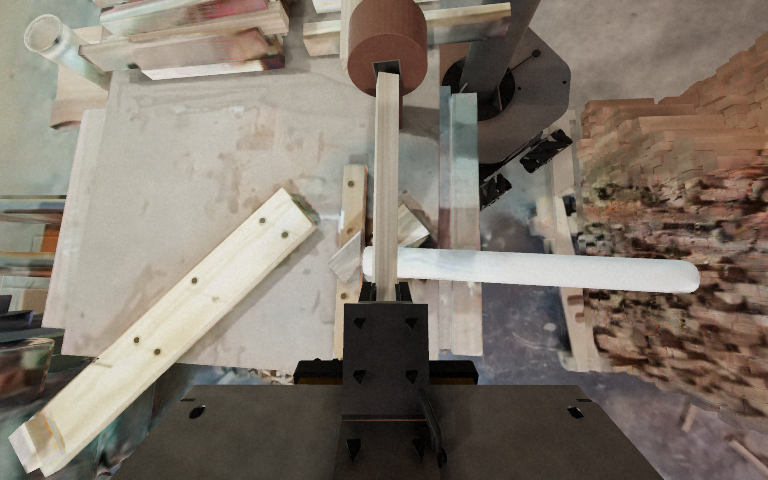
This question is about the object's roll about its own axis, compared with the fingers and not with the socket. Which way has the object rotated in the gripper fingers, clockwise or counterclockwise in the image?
Clockwise

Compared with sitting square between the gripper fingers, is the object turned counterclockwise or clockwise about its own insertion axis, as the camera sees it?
Clockwise

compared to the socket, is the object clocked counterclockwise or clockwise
clockwise

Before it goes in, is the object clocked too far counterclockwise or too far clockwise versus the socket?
clockwise
